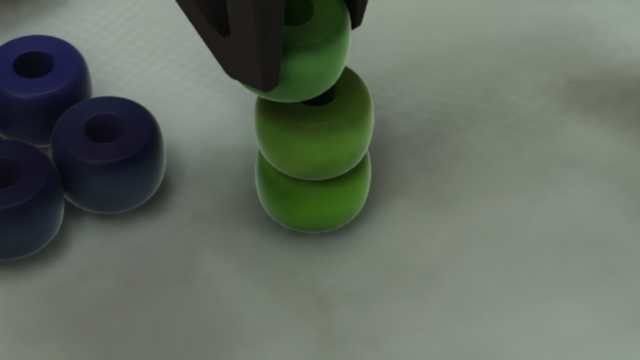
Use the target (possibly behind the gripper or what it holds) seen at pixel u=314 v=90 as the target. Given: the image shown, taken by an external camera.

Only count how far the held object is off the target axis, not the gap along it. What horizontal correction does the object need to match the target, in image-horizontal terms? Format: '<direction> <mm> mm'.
right 7.1 mm
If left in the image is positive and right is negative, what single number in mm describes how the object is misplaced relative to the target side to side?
+7.1 mm
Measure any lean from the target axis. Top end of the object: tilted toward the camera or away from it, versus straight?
Toward
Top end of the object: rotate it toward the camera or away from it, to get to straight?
Away
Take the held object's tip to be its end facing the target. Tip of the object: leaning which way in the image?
Left
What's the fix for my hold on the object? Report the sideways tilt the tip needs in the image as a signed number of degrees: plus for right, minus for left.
3°
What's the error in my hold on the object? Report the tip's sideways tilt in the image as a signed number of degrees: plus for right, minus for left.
-3°
